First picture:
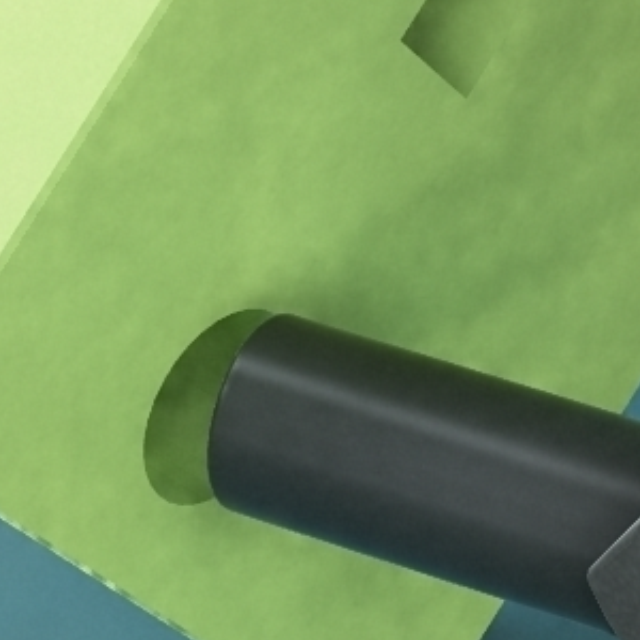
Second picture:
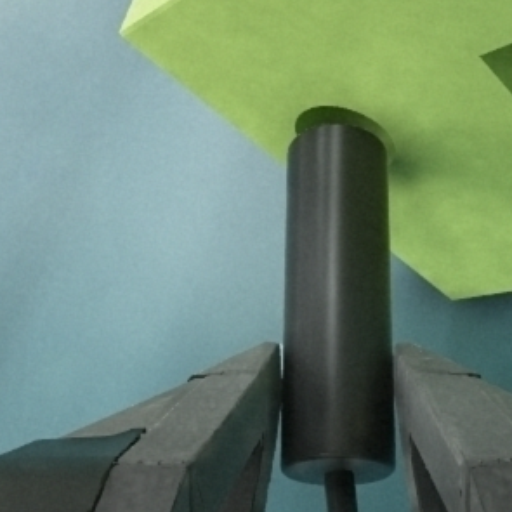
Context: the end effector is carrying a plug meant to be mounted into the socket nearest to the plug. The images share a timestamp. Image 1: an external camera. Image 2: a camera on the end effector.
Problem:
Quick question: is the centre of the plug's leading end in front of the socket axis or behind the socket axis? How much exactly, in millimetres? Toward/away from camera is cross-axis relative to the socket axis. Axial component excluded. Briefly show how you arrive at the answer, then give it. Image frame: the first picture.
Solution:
The first picture: leading end at (254, 410), socket at (220, 407)
The second picture: leading end at (337, 153), socket at (344, 140)
Let g be the gap along the axis, d the offset away from the first picture's camera, and s the offset downward in the first picture
s ≈ -1.6 mm
In the first picture it looks 3.2 mm out along the axis: 0.82 g + 0.57 d = 3.2
In the second picture it looks -0.7 mm across the axis (right is positive): 0.84 d - 0.55 s = -0.7
Solving: g = 5.2 mm, d = -1.9 mm
=> in front, 1.9 mm
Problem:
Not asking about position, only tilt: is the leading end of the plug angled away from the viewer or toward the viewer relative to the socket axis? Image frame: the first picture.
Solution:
toward
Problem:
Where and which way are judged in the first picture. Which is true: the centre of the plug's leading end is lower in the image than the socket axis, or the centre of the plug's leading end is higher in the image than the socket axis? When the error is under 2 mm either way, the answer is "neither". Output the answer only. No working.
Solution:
neither
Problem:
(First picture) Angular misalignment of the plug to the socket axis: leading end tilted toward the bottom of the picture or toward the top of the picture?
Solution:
down
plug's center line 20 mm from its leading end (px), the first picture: (420, 462)
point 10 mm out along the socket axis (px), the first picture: (287, 446)
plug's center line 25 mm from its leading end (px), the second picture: (338, 254)
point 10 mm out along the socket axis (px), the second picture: (333, 178)
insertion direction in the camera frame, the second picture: [0.24, -0.92, 0.31]
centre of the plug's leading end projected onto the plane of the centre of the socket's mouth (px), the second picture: (343, 134)
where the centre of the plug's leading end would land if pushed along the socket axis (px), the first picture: (219, 389)
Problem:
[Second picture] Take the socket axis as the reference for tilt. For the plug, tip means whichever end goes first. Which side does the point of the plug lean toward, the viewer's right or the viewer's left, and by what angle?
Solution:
The viewer's left, 15°
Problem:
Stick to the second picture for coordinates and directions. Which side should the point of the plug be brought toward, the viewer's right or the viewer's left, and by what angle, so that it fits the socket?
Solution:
The viewer's right, 15°
